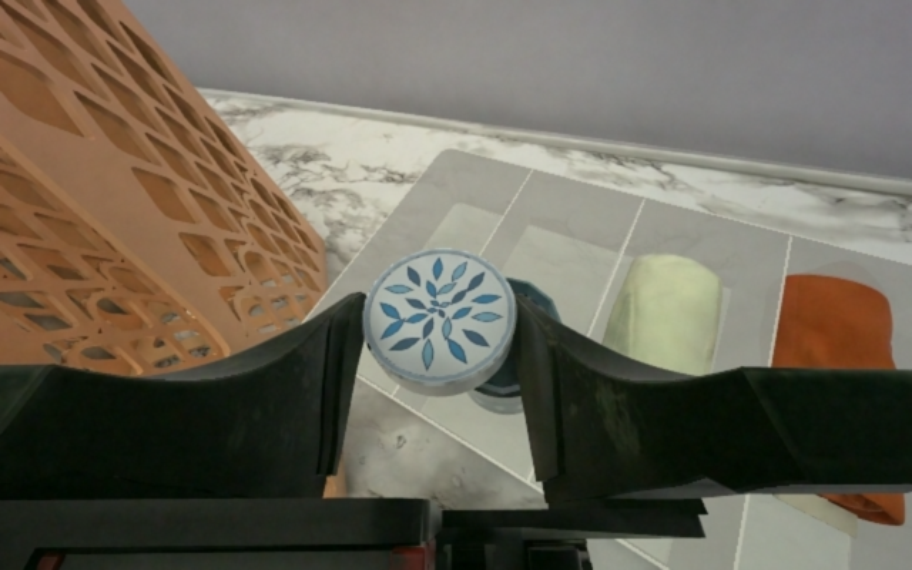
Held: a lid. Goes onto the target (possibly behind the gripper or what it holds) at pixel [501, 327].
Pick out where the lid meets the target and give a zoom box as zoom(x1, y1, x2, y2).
zoom(210, 190, 580, 560)
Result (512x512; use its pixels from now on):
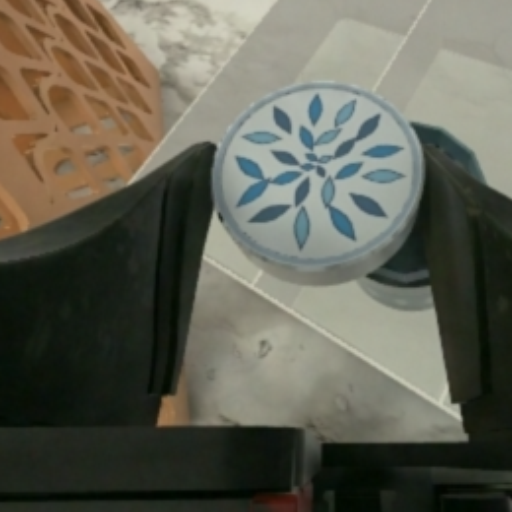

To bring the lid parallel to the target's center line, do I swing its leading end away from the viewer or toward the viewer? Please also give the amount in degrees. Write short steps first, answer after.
If it were straight, the lid would be seen about 26° from end-on
It's seen about 27° from end-on
Its top leans 27 - 26 = 1° away from the viewer, so its leading end points toward the viewer
=> away, 1 deg
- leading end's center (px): (321, 186)
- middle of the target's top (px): (403, 190)
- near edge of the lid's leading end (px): (343, 283)
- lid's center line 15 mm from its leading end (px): (316, 164)
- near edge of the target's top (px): (430, 270)
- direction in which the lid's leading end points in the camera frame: [0.05, 0.54, 0.84]
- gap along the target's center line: 14.3 mm
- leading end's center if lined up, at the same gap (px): (402, 173)
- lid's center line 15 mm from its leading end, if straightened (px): (311, 166)
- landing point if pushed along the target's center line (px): (328, 202)
